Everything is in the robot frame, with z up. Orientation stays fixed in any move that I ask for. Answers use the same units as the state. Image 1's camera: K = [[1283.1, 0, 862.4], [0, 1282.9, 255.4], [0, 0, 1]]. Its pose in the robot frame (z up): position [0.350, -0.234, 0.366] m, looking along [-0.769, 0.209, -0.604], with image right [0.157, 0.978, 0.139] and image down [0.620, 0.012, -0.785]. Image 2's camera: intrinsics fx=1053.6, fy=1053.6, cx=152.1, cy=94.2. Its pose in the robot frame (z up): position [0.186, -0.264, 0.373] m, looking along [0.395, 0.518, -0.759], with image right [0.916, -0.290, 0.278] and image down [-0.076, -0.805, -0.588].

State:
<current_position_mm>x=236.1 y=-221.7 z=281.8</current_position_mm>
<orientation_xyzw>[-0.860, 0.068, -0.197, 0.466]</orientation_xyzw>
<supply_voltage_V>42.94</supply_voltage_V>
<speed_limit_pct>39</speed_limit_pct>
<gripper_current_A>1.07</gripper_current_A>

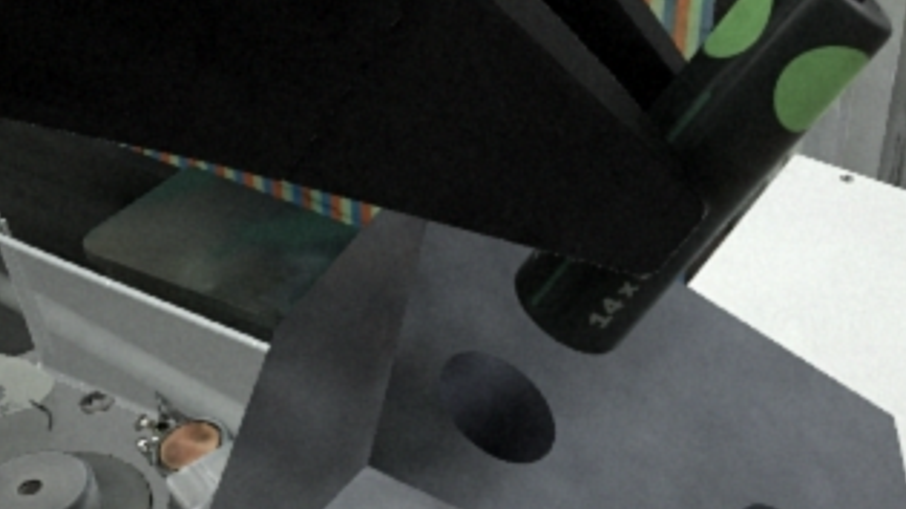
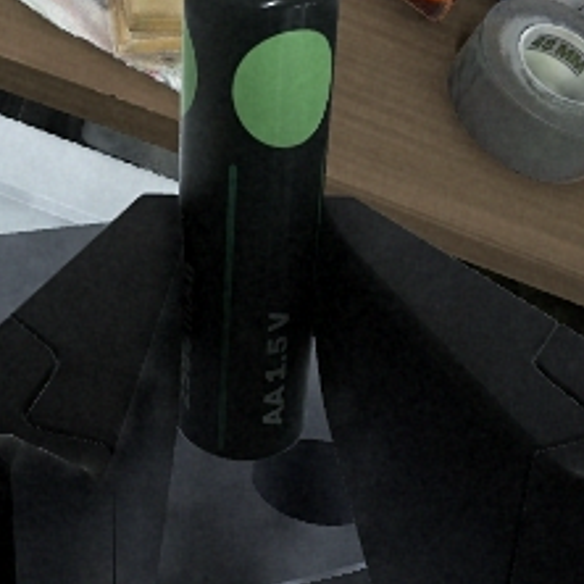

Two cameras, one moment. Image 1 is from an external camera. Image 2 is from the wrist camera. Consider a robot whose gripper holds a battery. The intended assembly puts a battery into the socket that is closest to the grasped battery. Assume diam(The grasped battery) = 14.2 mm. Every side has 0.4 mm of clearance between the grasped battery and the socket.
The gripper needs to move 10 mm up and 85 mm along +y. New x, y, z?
x=236.1 y=-136.7 z=291.8
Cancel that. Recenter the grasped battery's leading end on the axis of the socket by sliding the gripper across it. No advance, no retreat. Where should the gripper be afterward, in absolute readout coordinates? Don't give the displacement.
x=245.6 y=-223.5 z=283.2
